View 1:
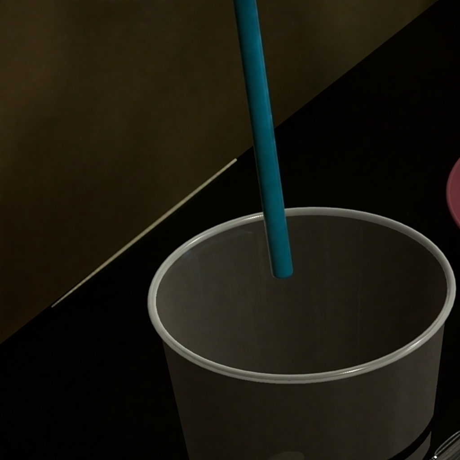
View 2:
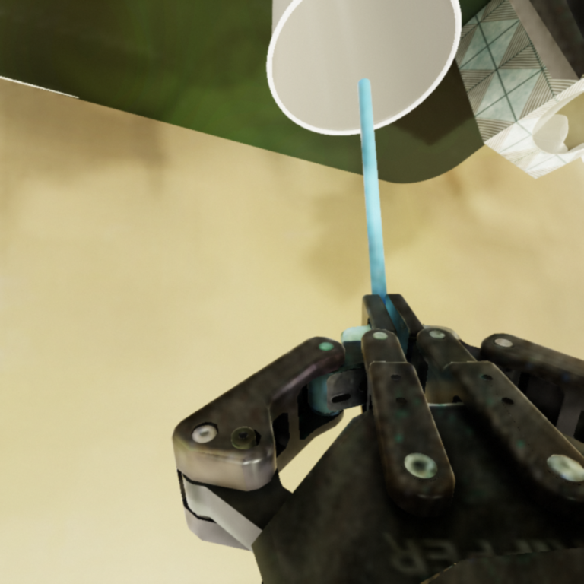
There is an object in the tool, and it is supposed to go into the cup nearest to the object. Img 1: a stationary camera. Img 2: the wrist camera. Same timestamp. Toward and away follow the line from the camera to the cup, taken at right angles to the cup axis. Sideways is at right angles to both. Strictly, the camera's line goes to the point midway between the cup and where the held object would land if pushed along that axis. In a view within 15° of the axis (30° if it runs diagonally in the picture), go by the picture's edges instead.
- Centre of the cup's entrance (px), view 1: (300, 286)
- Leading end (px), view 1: (282, 275)
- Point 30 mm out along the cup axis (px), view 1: (295, 204)
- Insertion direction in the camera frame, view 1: [0.08, 0.85, 0.52]
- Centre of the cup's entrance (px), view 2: (361, 66)
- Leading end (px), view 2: (363, 82)
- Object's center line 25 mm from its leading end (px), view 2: (366, 121)
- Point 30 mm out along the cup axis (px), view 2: (371, 110)
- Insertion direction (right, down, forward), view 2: [-0.10, -0.93, 0.35]
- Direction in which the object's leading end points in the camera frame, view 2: [-0.01, -0.96, 0.28]
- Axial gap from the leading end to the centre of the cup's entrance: 5 mm
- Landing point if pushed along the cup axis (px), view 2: (362, 75)
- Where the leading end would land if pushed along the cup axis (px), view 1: (283, 288)
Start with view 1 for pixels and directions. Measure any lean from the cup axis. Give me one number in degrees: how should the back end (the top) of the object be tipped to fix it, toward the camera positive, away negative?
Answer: +6°
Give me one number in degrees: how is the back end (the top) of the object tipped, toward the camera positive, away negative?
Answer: -6°
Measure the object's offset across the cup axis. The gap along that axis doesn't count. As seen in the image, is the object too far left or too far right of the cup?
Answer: Too far left
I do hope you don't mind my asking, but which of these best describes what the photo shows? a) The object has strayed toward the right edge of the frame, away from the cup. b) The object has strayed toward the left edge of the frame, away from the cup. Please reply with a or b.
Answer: b
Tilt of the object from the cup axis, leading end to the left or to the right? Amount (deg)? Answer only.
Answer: 4° right
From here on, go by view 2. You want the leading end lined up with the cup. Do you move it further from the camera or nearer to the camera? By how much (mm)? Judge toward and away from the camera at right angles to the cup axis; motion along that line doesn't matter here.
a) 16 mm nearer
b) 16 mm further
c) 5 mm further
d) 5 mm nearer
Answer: d
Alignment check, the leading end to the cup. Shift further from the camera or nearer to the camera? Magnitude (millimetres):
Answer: 5 mm nearer
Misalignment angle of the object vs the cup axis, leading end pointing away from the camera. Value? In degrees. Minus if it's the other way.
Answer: -2
